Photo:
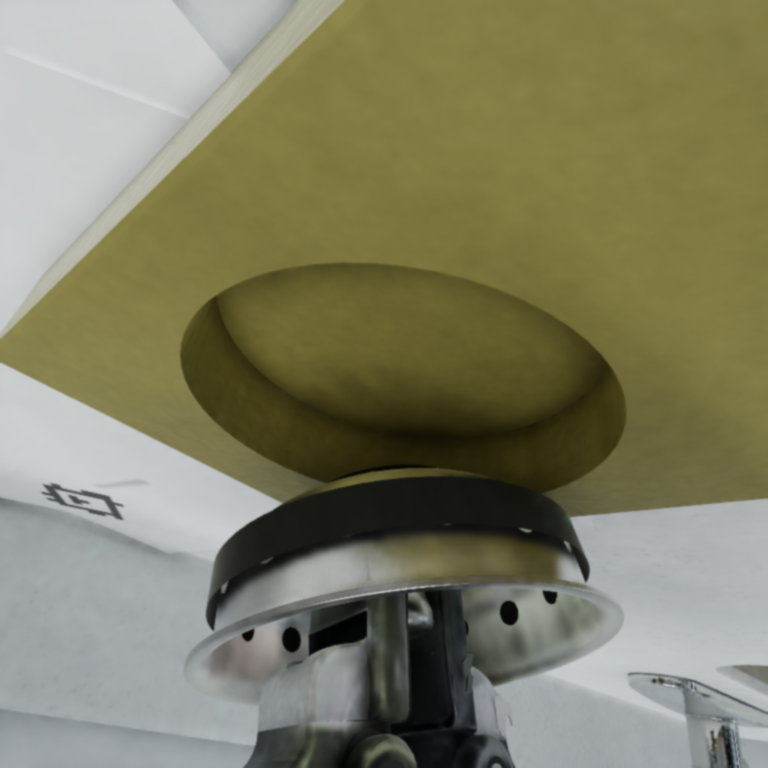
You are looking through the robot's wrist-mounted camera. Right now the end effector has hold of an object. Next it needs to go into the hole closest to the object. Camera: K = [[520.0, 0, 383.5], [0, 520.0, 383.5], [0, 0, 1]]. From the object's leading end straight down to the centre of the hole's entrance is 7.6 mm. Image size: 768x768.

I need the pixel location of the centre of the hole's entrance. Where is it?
[393, 421]
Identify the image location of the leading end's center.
[389, 513]
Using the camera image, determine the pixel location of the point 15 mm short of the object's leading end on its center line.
[397, 578]
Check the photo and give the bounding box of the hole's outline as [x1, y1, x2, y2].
[180, 262, 626, 504]
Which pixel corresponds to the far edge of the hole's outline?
[382, 497]
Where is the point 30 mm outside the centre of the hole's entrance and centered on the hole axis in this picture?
[364, 583]
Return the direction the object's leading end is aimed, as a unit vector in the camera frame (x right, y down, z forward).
[-0.10, -0.75, 0.65]
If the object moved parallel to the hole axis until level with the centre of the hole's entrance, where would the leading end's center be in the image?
[394, 483]
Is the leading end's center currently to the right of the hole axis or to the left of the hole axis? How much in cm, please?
right, 0.25 cm
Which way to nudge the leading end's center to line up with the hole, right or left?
left
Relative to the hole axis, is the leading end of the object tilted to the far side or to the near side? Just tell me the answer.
far side
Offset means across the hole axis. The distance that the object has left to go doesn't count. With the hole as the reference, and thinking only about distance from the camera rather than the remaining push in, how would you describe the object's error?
Further from the camera than the target
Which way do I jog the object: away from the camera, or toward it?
toward
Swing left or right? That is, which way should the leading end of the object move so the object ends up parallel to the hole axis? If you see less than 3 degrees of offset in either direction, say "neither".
right
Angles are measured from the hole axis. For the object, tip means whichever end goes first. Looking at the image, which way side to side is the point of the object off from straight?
Left
